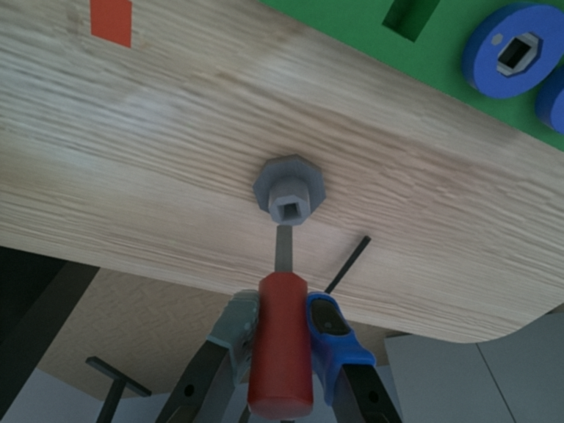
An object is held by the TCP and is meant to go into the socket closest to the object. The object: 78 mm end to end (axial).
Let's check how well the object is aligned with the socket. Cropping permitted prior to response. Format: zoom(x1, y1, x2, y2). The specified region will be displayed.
zoom(170, 90, 360, 280)
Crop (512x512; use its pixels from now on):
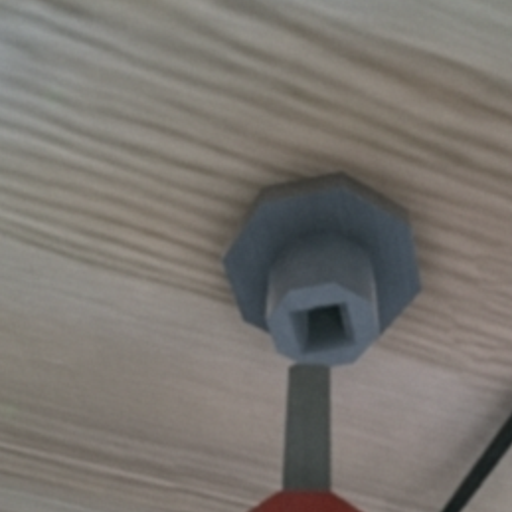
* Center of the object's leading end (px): (309, 374)
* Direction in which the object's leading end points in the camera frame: [0.02, -0.63, 0.78]
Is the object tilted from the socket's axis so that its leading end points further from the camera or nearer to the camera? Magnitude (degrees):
1 degree further
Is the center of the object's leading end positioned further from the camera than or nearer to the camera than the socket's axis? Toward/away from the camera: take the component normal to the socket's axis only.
Nearer
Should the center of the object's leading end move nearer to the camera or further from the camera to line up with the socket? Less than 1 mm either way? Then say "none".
Further
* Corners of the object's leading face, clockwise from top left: (289, 360), (329, 360), (329, 389), (290, 389)
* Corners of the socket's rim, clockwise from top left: (290, 312), (343, 303), (354, 344), (302, 352)
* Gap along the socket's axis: 31.5 mm
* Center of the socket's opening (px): (322, 328)
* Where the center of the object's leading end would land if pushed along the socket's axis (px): (311, 274)
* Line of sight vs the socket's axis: 39 degrees
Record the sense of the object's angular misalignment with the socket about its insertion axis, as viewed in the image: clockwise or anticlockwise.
clockwise
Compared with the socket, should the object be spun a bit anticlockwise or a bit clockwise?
anticlockwise
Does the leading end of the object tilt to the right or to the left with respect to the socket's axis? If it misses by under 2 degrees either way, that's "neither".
neither
